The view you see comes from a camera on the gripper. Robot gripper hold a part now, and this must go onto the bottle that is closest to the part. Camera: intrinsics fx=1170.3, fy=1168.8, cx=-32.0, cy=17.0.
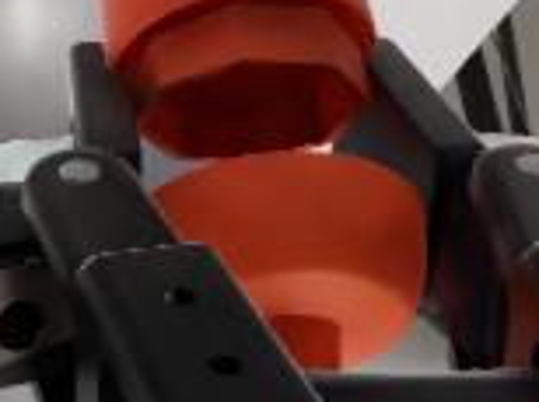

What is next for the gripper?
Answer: Tilt the part's back end 7° away from the camera, pivoting on its leading end. Then guide it straight on.

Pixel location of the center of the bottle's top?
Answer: (250, 116)

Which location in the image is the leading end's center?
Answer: (267, 231)

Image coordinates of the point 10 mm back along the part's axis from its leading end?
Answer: (280, 308)

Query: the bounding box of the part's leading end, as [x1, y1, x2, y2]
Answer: [119, 148, 423, 298]

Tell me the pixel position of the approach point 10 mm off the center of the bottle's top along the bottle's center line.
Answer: (261, 189)

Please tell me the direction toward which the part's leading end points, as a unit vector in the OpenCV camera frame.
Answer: [0.02, -0.77, 0.64]

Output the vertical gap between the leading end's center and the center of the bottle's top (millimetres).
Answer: 16 mm

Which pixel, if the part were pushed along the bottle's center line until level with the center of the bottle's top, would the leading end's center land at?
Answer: (250, 115)
